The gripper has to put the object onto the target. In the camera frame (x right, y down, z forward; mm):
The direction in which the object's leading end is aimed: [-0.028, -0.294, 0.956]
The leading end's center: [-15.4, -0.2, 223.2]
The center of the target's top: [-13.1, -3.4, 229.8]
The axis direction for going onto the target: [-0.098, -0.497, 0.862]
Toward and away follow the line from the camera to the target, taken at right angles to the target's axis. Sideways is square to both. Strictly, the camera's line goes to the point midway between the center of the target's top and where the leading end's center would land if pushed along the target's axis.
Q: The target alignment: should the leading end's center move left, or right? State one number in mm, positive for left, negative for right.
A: -3

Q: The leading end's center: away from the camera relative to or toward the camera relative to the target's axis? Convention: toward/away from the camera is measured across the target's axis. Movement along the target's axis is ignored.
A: Toward

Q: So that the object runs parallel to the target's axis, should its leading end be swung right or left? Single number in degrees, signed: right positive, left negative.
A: -3

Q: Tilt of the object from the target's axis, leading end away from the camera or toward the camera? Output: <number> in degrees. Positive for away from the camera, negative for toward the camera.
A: 13
